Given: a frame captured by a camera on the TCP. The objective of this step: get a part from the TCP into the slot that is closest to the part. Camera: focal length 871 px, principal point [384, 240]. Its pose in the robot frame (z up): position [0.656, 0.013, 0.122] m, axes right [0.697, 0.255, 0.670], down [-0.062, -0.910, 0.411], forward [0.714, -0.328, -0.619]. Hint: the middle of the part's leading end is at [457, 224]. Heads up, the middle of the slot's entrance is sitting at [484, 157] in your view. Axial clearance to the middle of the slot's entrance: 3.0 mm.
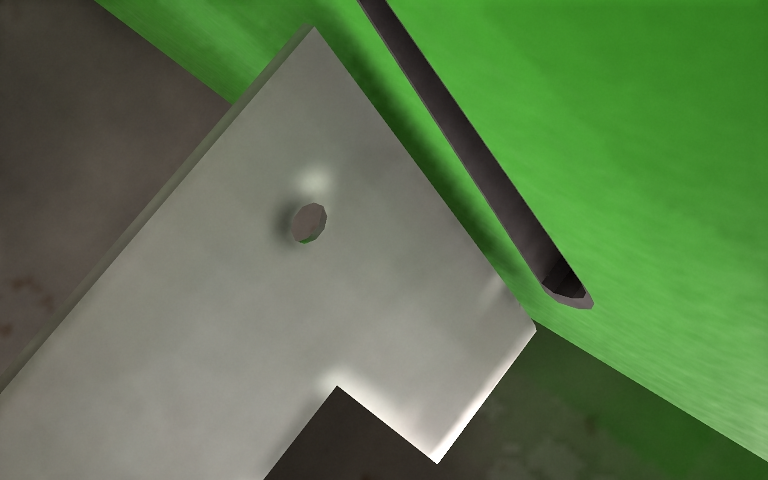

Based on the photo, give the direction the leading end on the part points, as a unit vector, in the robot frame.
[0.59, 0.81, 0.00]
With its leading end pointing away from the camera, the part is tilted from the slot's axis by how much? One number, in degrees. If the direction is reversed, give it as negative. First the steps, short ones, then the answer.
Leading end at [457, 224]
20 mm back along its center line: [315, 406]
If it were straight, that would be at [317, 407]
The difference has a component of 0.2 px nearer to the camera
At about 0.67 px/mm, that's 0.2 / 0.67 = 0.3 mm
Its rear end leans asin(0.3 / 20) = 1° that way, so its leading end points further from the camera
Final answer: 1
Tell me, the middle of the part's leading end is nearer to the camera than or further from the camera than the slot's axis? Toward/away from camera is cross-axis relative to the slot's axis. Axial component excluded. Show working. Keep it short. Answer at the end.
Leading end at [457, 224], slot at [484, 157]
Gap along the axis ≈ 3.0 mm
Pushed straight in, it lands at [477, 198]
Its miss has a component of 36.7 px further from the camera
Scale that way ≈ 3.17 px/mm
Offset = 36.7 / 3.17 = 11.6 mm
Final answer: further
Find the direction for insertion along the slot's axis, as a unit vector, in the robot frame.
[0.57, 0.82, 0.00]
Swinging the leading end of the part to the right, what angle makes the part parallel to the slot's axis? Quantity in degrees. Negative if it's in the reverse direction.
-1
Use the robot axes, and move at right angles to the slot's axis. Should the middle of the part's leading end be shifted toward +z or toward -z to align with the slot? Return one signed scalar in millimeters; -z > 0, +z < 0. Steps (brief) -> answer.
Move to the right ≈ -1.6 mm, along [0.48, -0.34, 0.81]
Move further from the camera ≈ -11.6 mm, along [0.66, -0.46, -0.59]
z: -1.6 × 0.81 + -11.6 × -0.59 = 5.5 mm
Final answer: -5.5
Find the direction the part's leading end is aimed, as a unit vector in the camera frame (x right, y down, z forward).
[0.62, -0.77, 0.16]
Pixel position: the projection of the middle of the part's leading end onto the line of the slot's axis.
[461, 188]
